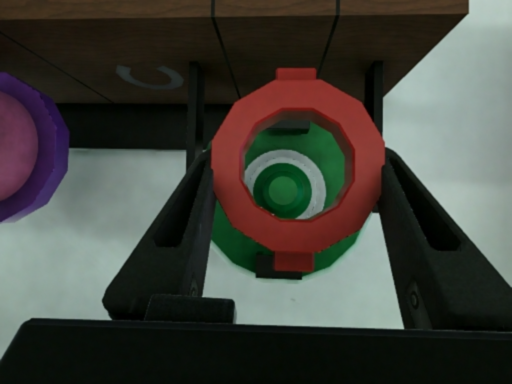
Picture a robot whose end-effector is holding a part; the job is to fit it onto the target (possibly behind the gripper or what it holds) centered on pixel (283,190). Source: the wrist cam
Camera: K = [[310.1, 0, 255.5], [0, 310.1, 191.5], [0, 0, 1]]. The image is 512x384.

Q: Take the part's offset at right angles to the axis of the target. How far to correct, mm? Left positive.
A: 3.7 mm
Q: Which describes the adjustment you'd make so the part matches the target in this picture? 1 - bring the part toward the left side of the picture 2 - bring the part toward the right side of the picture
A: 1
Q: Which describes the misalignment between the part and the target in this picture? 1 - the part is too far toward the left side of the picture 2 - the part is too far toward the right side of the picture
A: 2
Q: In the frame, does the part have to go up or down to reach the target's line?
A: It has to go down in the frame.
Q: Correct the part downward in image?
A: Yes
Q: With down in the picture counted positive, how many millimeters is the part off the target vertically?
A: -7.4 mm
